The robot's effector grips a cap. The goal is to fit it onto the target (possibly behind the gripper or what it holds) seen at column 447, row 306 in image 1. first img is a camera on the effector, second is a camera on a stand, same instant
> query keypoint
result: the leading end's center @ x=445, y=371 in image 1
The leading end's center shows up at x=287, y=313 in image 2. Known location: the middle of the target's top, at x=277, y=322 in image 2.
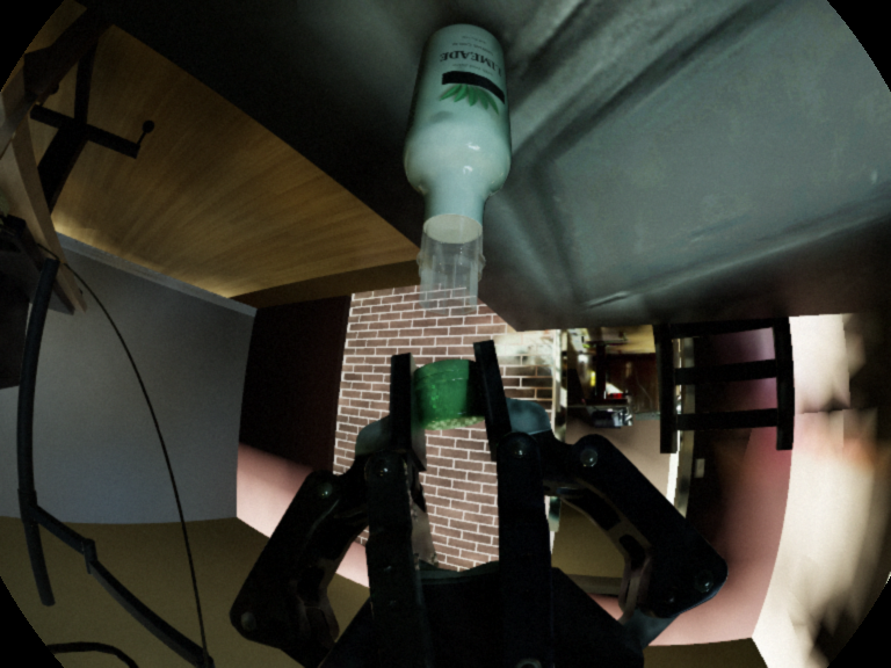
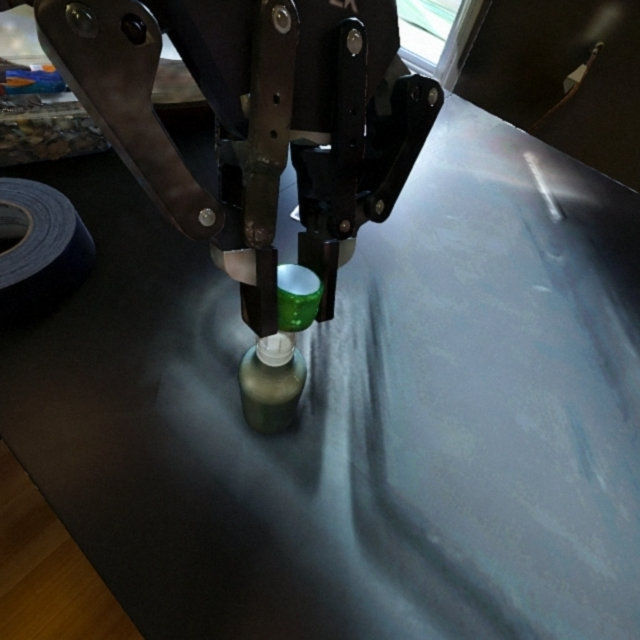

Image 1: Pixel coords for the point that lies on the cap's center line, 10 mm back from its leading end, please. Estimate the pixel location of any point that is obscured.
x=449, y=397
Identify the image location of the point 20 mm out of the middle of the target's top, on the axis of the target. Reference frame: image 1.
x=444, y=362
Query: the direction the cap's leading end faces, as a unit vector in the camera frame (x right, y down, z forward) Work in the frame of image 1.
[-0.14, -0.90, 0.41]
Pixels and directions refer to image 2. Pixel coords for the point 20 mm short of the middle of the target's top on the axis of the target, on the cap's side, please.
x=279, y=300
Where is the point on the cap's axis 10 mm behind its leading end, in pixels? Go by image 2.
x=291, y=296
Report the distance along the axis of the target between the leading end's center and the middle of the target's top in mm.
21.8 mm
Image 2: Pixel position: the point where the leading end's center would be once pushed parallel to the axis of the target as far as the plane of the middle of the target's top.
x=284, y=335
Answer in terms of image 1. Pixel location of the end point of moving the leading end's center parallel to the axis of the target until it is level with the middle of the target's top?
x=449, y=313
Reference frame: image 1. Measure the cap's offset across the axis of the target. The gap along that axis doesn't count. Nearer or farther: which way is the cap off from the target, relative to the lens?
Farther
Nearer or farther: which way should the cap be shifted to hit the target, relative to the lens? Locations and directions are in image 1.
Nearer
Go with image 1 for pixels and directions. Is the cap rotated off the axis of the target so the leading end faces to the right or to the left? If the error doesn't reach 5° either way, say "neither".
left
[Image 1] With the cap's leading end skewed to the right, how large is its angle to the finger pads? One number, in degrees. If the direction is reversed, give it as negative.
-1
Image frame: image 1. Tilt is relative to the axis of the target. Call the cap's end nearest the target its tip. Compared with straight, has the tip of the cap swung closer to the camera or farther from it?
farther
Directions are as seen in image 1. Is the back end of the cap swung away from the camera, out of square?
No
